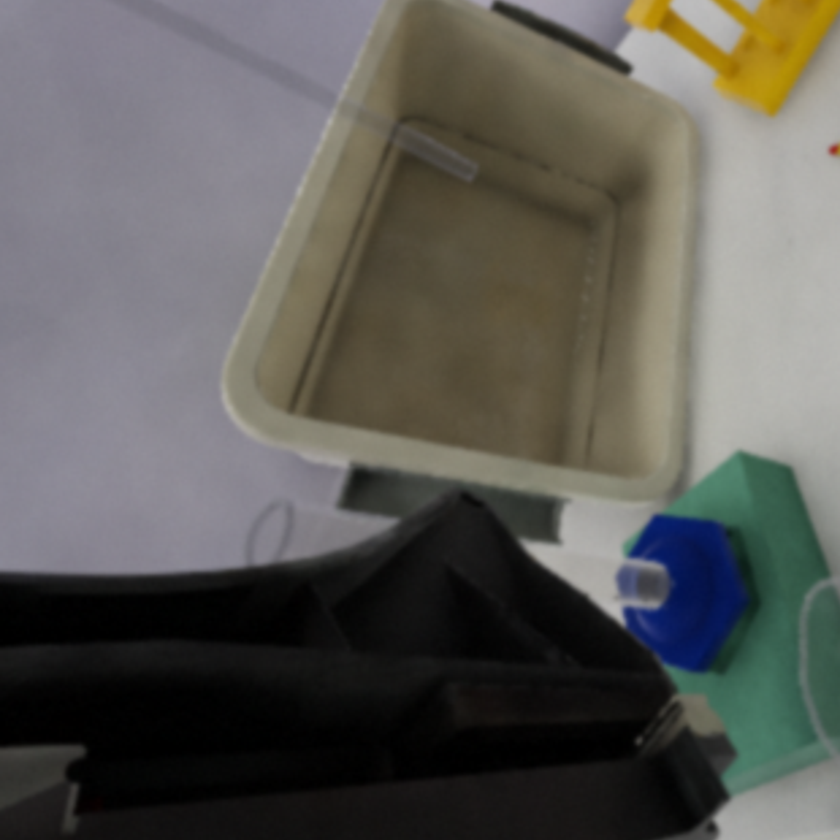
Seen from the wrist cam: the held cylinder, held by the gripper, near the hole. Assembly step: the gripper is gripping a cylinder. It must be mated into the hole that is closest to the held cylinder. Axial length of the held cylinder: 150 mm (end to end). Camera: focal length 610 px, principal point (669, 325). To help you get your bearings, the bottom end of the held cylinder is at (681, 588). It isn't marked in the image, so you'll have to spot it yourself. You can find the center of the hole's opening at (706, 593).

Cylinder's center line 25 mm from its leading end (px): (641, 583)
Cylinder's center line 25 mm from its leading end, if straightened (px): (628, 581)
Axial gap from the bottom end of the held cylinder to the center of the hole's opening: 1.82 cm
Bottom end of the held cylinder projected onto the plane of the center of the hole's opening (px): (716, 593)
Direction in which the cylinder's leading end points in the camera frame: [0.58, 0.38, 0.72]

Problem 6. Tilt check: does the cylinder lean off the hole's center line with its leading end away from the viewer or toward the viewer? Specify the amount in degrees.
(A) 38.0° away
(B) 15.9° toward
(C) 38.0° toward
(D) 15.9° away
D

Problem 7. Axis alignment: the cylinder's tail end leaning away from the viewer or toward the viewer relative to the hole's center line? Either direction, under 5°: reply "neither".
Toward

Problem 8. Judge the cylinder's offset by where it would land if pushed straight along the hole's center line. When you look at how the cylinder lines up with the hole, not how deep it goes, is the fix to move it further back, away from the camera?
Yes

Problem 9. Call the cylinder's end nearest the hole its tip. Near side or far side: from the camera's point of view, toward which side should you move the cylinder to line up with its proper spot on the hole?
Far side
